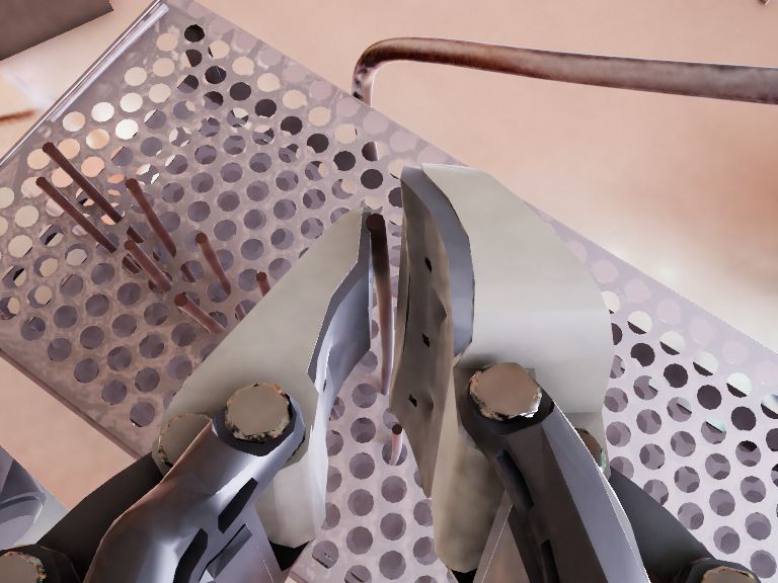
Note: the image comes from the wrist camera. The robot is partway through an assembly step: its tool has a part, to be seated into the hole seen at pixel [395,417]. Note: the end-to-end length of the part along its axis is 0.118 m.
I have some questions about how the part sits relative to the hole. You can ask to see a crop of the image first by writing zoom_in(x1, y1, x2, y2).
zoom_in(330, 340, 450, 460)
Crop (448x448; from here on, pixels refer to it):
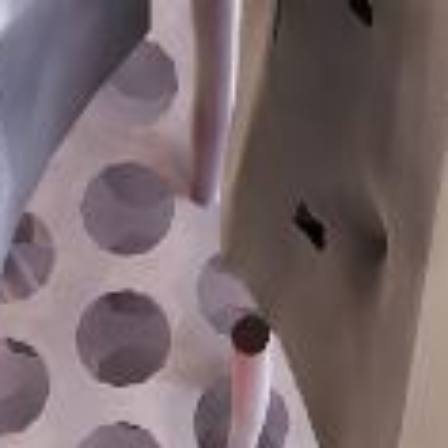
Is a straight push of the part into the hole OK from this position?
Not yet. Tilt the part's top 3° toward the bottom of the picture, pivoting on its bottom. Move the part 3.3 mm to the right and 8.3 mm toward the bottom of the picture. Then slide it straight in.
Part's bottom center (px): (204, 191)
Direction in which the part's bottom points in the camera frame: [0.01, 0.36, 0.93]
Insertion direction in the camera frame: [-0.01, 0.31, 0.95]
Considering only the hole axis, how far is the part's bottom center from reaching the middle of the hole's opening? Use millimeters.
Unclear when looking along the axis: probably 0 to 12 mm. A look from the side would help.
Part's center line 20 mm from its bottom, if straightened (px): (205, 146)
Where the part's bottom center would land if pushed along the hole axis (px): (204, 192)
